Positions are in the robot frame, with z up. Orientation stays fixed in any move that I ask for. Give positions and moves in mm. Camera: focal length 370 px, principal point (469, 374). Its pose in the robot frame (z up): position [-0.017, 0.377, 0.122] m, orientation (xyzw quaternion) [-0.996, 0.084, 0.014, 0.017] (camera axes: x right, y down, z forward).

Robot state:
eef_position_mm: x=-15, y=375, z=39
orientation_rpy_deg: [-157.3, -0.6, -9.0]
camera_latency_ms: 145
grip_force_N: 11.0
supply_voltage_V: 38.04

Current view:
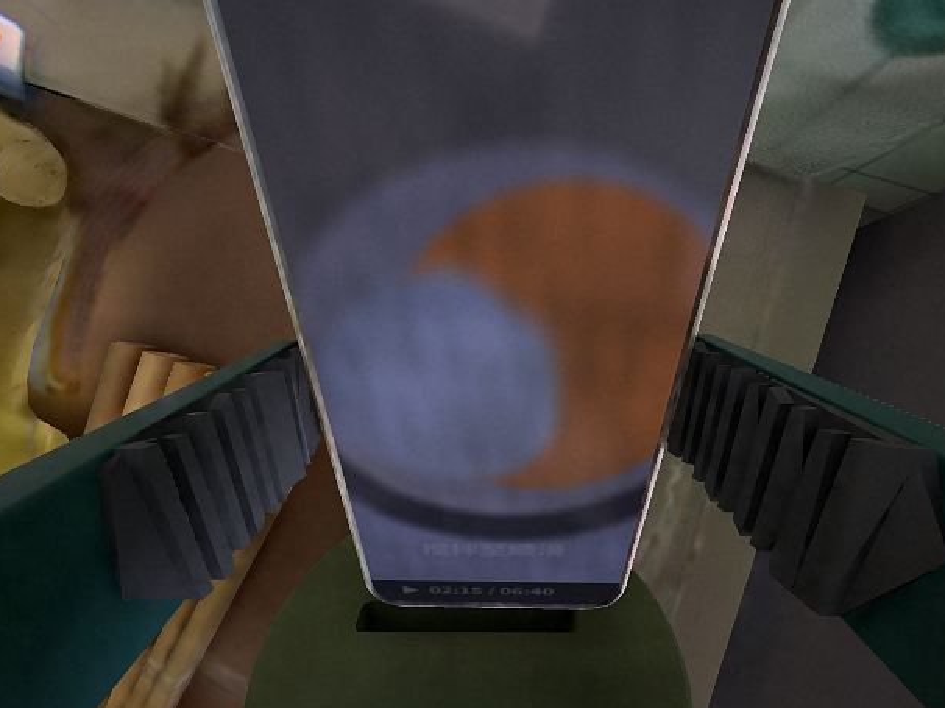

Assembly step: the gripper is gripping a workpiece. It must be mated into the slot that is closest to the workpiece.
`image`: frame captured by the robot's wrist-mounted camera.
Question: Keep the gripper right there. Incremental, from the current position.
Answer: x=0, y=0, z=0
